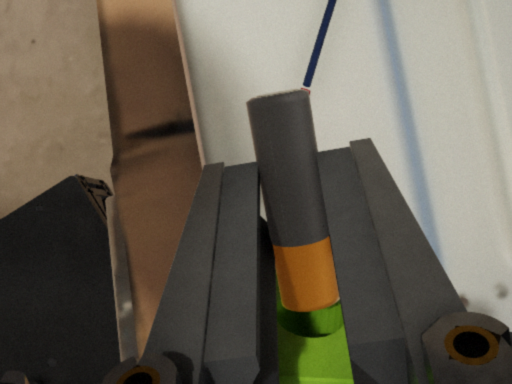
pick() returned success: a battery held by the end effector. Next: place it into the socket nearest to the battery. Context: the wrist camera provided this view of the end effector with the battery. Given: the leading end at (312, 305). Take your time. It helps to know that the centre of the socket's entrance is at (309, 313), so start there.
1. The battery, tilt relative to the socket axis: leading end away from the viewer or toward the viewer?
Toward
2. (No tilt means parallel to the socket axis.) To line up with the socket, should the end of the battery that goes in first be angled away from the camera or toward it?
away
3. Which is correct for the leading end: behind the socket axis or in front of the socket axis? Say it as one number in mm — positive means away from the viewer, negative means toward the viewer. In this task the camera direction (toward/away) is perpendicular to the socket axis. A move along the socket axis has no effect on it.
0
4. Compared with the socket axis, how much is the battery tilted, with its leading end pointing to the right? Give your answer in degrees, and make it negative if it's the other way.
13
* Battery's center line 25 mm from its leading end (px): (295, 204)
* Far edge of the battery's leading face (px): (314, 294)
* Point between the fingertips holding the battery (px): (294, 201)
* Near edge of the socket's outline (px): (307, 337)
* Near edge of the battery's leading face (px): (309, 317)
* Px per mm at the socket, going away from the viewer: 2.7
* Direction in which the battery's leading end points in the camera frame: [0.18, 0.96, 0.21]
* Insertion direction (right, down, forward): [-0.02, 0.88, 0.47]
